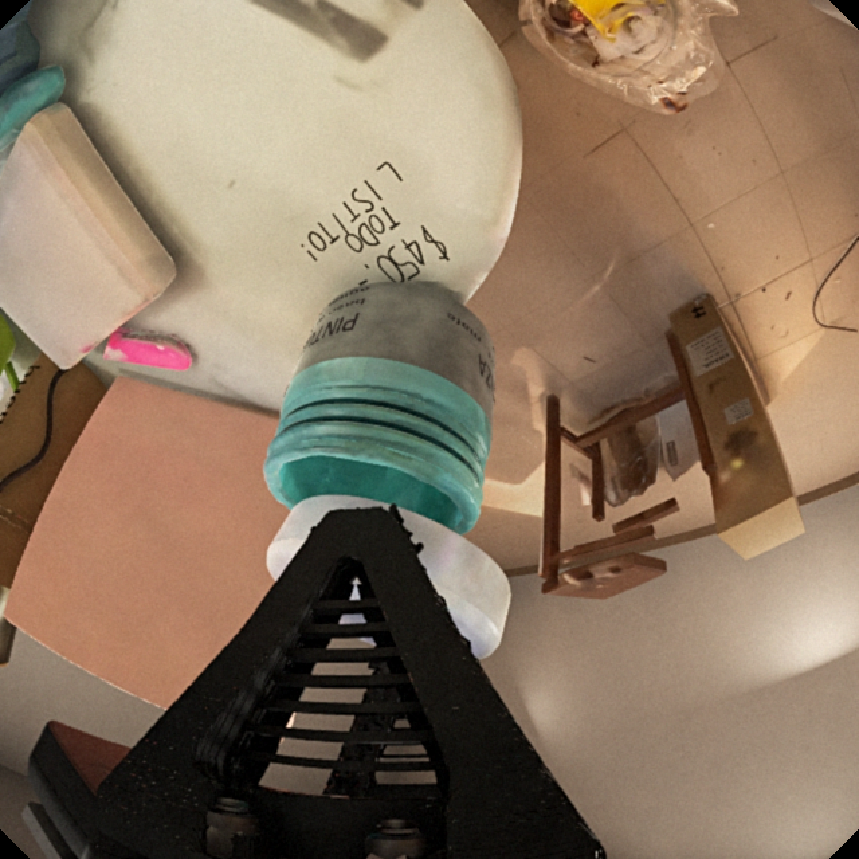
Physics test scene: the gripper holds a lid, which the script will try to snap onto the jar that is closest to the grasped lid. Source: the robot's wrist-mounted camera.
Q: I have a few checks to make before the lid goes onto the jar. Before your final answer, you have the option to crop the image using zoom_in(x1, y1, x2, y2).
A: zoom_in(220, 330, 680, 790)
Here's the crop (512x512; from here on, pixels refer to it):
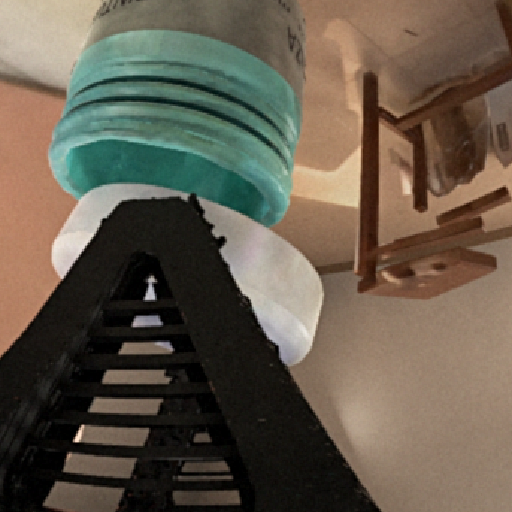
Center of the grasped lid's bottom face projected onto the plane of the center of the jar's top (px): [204, 210]
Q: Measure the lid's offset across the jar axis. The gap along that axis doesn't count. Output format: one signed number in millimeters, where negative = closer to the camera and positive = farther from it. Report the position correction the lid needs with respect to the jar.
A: -2
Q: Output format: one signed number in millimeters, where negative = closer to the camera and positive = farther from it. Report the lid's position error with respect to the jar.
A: 2
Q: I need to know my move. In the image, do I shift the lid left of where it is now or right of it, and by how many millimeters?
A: Left of it, 11 mm
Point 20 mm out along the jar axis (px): [148, 268]
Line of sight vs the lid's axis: 67 degrees
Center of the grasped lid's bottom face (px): [194, 266]
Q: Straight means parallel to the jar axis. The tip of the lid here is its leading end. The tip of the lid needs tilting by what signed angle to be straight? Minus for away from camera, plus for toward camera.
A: +10°
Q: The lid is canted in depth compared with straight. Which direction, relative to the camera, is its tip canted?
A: Away from the camera
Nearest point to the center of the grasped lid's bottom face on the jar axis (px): [151, 256]
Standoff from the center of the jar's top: 16 mm
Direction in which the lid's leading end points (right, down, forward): [0.30, -0.66, 0.69]
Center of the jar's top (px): [163, 198]
